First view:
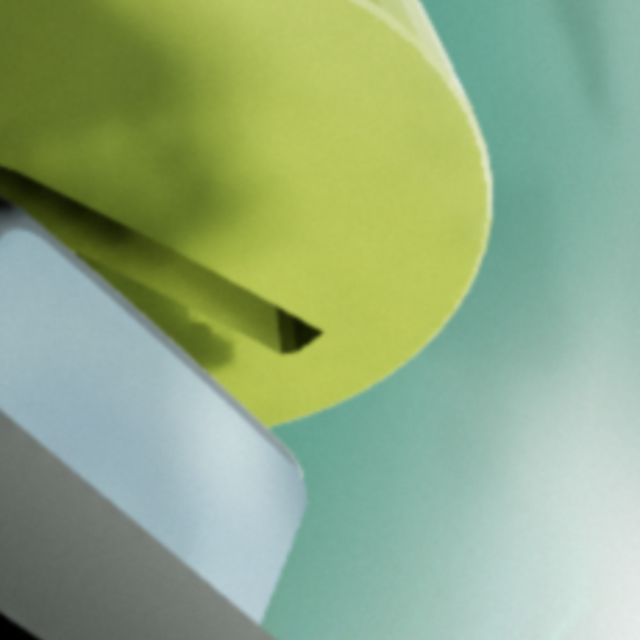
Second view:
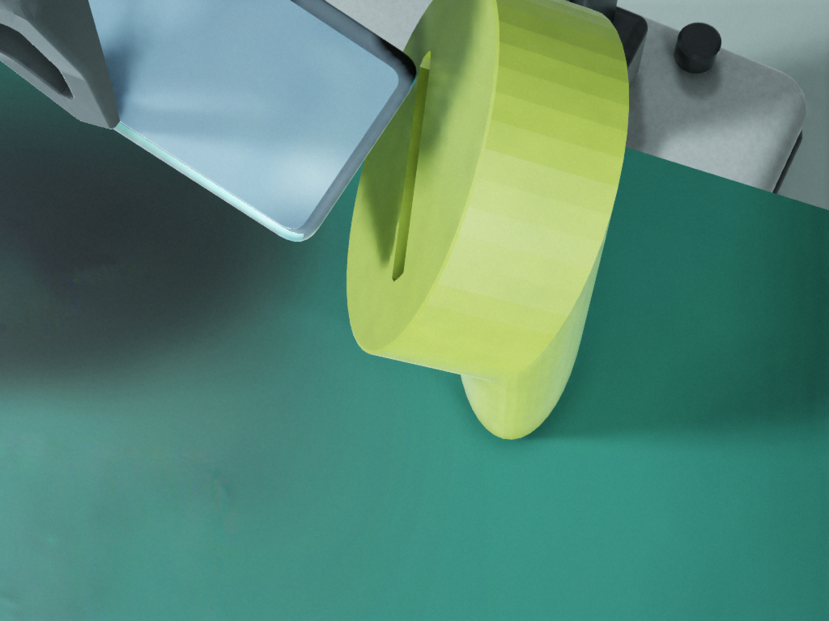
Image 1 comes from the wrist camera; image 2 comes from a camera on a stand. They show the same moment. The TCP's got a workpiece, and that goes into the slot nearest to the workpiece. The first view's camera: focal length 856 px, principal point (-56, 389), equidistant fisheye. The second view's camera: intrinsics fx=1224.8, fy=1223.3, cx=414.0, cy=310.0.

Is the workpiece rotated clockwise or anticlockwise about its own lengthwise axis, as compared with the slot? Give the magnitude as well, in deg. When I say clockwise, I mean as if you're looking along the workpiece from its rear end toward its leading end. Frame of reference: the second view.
1° anticlockwise

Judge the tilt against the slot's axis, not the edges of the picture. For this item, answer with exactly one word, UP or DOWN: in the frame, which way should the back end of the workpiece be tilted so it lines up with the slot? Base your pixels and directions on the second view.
DOWN

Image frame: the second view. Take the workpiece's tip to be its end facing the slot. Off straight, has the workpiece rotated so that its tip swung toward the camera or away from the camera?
Toward the camera
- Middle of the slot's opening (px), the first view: (149, 263)
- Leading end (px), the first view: (151, 334)
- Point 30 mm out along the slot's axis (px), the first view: (148, 405)
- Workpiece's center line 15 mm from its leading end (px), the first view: (115, 395)
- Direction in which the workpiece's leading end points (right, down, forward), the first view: [0.52, -0.67, 0.53]
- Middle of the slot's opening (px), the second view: (412, 162)
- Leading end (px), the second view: (366, 155)
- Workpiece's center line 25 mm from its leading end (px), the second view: (299, 111)
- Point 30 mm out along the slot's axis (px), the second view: (322, 137)
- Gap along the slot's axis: 15 mm
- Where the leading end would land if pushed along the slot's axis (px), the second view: (410, 167)
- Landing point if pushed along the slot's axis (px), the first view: (150, 269)
